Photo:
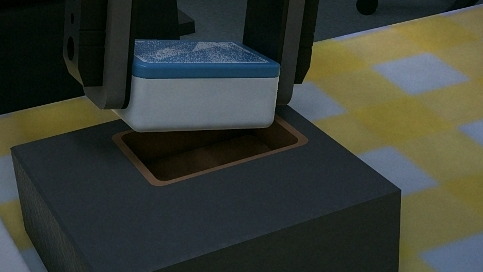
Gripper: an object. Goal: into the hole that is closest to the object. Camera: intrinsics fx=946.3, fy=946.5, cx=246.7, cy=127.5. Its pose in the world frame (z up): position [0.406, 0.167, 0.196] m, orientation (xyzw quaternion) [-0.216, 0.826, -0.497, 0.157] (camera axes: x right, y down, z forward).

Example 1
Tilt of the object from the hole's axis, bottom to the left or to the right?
Left

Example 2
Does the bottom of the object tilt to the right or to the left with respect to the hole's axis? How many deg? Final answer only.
10° left

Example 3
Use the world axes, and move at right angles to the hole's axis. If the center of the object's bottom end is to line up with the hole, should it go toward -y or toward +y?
-y

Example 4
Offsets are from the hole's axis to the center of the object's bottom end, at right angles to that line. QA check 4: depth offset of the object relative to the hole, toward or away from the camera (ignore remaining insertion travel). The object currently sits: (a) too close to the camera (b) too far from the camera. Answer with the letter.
b

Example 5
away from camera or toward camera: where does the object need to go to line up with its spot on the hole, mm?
toward camera, 3 mm

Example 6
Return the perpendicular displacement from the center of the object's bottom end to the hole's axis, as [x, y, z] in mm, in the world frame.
[-7.0, -0.7, 0.0]

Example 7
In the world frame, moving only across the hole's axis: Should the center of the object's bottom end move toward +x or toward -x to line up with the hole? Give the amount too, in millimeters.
7 mm -x

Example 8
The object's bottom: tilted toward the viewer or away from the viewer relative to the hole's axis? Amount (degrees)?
10° toward

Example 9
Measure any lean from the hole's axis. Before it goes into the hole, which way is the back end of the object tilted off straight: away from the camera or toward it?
The back end is tilted 10° away from the camera.

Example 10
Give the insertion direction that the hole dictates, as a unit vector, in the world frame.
[0.00, 0.00, -1.00]

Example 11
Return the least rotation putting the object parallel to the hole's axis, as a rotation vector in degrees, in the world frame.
[-13, 2, 0]

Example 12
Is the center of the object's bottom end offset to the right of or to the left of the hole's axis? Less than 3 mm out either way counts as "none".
Left

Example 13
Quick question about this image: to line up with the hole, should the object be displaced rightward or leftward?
It should be displaced rightward.
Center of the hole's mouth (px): (208,138)
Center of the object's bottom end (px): (185,116)
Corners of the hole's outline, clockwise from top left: (118,135), (250,100), (302,141), (160,183)
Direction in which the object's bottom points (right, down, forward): [-0.11, 0.95, 0.29]
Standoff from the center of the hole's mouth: 6 mm
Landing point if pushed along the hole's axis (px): (187,134)
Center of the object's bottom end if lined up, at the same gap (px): (207,119)
